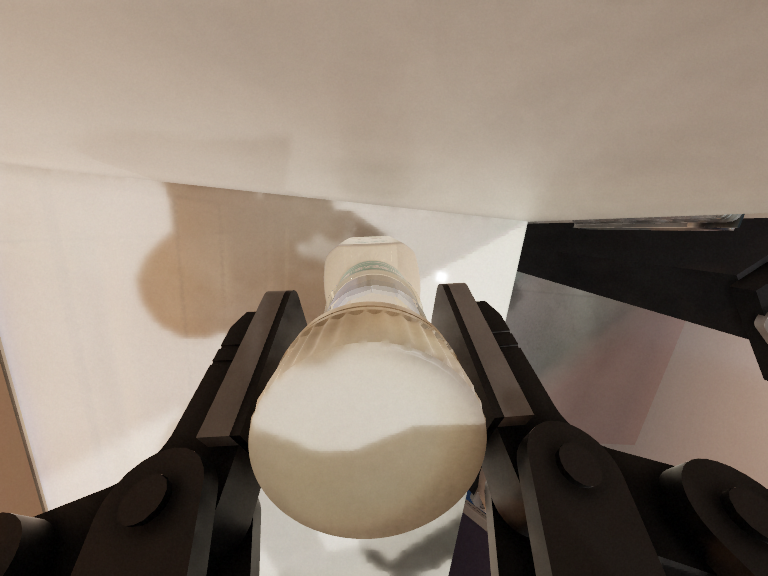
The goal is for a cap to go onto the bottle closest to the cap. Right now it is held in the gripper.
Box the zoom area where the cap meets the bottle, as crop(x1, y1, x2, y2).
crop(250, 210, 550, 510)
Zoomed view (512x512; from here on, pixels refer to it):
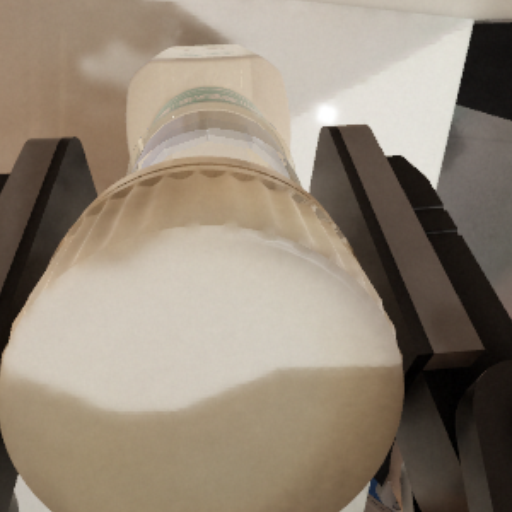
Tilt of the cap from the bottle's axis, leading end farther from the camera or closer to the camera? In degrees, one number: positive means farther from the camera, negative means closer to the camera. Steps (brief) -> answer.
If it were straight, the cap would be seen about 35° from end-on
It's seen about 34° from end-on
Its back end leans 35 - 34 = 1° closer to the camera, so its leading end points farther from the camera
=> 1
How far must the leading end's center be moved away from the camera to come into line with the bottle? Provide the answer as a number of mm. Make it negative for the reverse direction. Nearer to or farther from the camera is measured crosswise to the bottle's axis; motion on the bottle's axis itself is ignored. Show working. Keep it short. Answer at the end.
Leading end at x=206, y=296, bottle at x=214, y=218
Gap along the axis ≈ 28.7 mm
Pushed straight on, it lands at x=205, y=211
Its miss has a component of 7.5 px closer to the camera
Scale that way ≈ 4.5 px/mm
Offset = 7.5 / 4.5 = 1.7 mm
=> 1.7
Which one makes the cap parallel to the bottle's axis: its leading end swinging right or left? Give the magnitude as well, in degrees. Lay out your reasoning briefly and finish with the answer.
Leading end at x=206, y=296
10 mm back along its center line: x=206, y=347
If it were straight, that would be at x=207, y=348
The difference has a component of 0.9 px left
At about 8.6 px/mm, that's 0.9 / 8.6 = 0.1 mm
Its back end leans asin(0.1 / 10) = 1° that way, so its leading end points right
=> left, 1°
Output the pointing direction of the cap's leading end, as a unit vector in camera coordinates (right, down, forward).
[-0.05, -0.22, 0.97]
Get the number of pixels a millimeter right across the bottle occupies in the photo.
4.9
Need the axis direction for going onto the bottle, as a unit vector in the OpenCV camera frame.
[-0.06, -0.24, 0.97]
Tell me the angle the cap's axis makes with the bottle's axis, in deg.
1°
